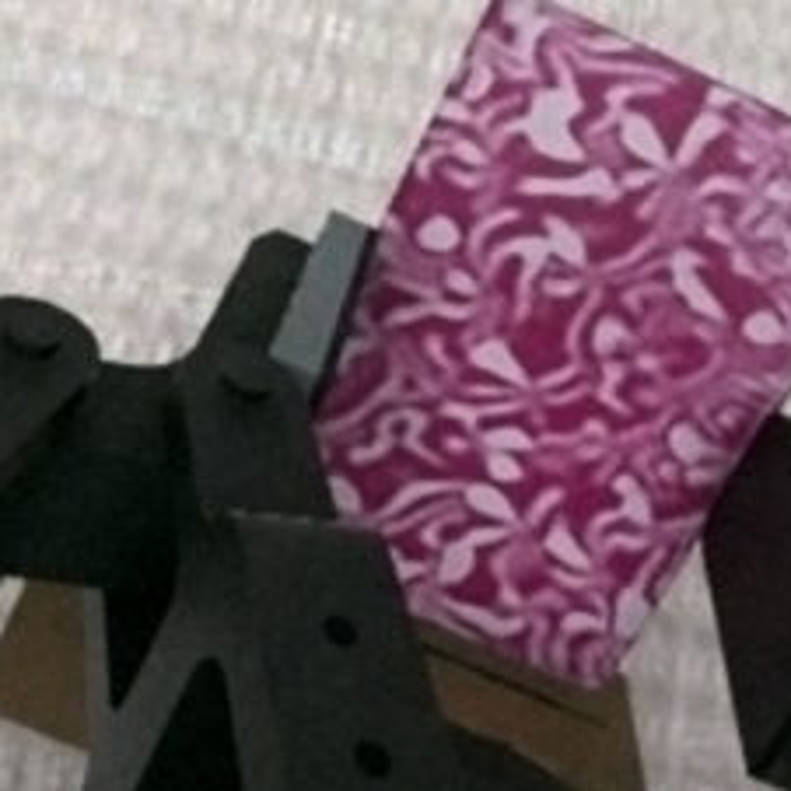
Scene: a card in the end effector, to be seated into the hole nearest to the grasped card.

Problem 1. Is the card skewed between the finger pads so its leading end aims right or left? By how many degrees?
0°
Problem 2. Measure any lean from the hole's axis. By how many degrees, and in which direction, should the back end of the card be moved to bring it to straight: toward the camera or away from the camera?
5°, away from the camera
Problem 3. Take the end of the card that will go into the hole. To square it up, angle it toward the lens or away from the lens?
Toward the lens
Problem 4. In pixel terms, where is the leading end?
(413, 617)
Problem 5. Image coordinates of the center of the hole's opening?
(373, 624)
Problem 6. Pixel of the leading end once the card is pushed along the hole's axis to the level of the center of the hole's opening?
(406, 631)
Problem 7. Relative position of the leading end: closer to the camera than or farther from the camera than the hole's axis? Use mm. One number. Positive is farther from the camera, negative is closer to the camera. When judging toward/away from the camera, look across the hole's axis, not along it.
+2.5
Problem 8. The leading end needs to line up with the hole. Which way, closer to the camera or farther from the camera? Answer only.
Closer
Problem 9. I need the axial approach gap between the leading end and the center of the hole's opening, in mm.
2.5 mm
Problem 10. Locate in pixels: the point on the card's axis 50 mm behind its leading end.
(576, 325)
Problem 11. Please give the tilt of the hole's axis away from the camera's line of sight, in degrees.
54°
